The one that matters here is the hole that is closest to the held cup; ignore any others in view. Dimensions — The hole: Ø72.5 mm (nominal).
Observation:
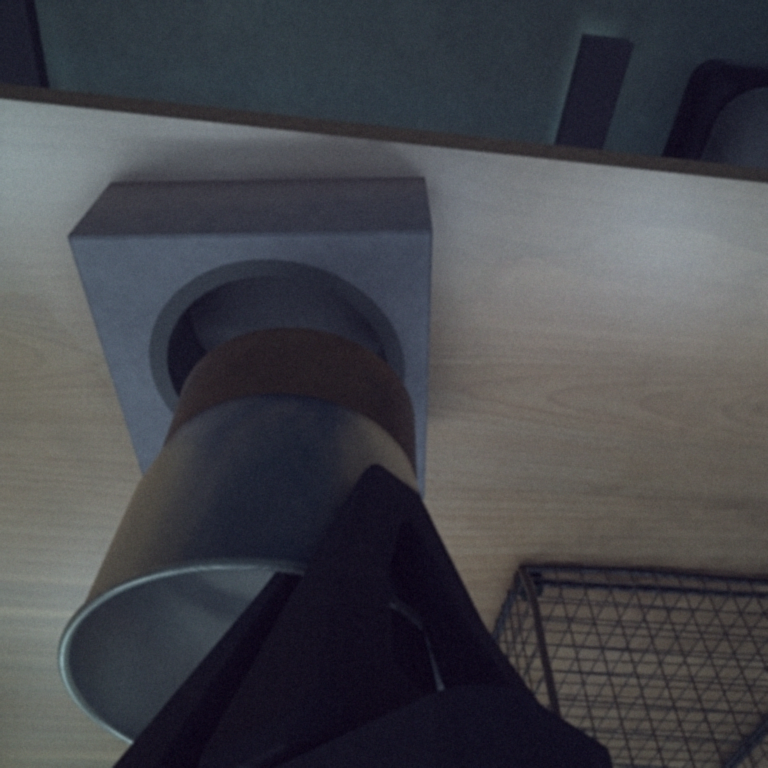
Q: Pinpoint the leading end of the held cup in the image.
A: (298, 424)
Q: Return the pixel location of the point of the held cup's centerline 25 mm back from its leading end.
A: (289, 484)
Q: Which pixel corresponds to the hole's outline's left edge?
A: (166, 355)
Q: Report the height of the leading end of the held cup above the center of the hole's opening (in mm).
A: 28.6
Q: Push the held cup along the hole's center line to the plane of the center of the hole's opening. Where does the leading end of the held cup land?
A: (306, 367)
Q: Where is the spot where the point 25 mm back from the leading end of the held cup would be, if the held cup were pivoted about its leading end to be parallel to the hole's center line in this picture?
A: (290, 485)
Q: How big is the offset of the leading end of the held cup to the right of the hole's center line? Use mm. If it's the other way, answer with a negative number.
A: 8.6
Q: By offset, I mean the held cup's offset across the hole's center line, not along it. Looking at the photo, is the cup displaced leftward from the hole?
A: No
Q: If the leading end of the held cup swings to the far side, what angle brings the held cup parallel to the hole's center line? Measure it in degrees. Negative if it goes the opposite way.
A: 0
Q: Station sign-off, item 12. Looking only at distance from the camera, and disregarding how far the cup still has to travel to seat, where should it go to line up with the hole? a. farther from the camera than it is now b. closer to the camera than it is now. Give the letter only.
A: a
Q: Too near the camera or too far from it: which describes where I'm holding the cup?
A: Too near the camera.
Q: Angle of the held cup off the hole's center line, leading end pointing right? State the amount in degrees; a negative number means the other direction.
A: 0
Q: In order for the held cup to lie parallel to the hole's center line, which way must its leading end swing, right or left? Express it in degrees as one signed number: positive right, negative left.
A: 0
